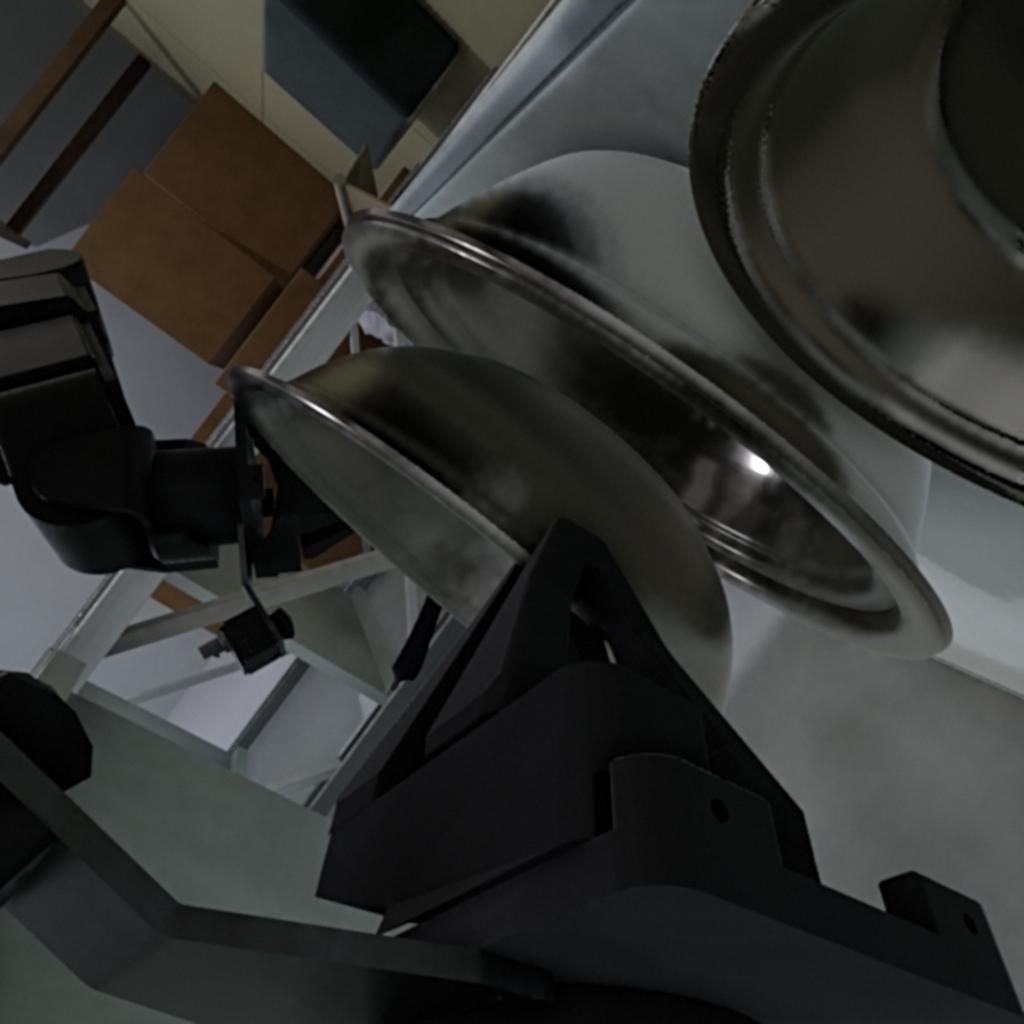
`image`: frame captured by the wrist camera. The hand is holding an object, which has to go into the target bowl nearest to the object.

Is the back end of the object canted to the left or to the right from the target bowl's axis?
left

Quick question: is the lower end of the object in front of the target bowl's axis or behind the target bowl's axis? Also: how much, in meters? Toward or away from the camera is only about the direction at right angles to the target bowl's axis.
Unclear from this view: probably between 0.0080 m in front and 0.0020 m behind. I'd look again from closer, or from another side.

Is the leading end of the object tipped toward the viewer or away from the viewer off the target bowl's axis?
away

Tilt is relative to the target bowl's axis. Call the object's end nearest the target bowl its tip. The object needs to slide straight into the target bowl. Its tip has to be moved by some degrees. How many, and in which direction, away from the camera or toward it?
12.3 degrees, toward the camera.

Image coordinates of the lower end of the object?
x=565, y=476

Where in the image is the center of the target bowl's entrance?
x=614, y=459

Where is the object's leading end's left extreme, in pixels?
x=435, y=373

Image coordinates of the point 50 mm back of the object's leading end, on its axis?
x=482, y=579

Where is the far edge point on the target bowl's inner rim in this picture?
x=589, y=486

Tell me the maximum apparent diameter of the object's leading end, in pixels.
344 px

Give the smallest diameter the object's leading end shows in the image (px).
113 px

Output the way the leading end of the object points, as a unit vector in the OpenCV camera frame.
[0.62, -0.75, 0.24]

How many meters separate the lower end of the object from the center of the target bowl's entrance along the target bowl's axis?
0.0169 m

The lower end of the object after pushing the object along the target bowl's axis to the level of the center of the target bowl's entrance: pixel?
x=592, y=440
